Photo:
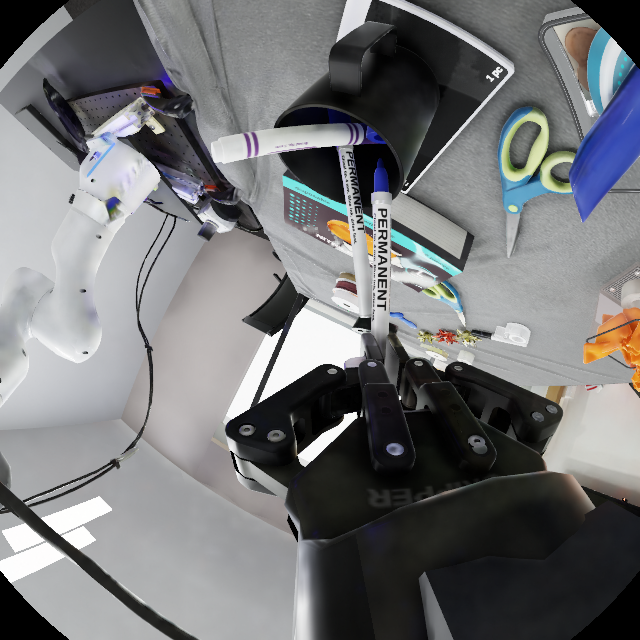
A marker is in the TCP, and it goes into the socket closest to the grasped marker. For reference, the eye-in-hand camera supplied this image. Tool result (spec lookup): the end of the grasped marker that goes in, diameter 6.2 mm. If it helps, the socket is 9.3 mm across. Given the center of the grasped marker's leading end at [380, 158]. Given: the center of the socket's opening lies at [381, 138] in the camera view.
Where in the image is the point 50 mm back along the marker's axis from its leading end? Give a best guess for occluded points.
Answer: [381, 239]
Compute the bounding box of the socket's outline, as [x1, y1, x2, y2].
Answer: [374, 135, 389, 141]
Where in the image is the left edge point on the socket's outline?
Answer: [374, 137]
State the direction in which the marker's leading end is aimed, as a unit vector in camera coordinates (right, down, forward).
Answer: [0.00, -0.98, -0.19]
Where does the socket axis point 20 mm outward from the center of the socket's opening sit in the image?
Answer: [380, 167]
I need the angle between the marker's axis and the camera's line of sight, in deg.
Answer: 68°
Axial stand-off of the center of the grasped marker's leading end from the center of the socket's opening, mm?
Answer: 15.1 mm
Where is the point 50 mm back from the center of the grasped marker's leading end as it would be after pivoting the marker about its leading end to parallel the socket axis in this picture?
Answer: [373, 239]
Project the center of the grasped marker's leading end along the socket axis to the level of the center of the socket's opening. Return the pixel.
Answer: [381, 136]
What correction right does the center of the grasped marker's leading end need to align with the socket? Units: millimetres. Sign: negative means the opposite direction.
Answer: +0.3
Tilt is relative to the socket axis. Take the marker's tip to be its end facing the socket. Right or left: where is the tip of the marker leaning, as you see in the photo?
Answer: left
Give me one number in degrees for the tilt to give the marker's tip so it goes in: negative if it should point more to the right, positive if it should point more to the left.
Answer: -6°
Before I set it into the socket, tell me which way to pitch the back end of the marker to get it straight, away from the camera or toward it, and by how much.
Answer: Away from the camera by 2°
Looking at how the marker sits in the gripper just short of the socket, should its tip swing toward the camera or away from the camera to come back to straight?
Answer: Its tip should swing 2° toward the camera.
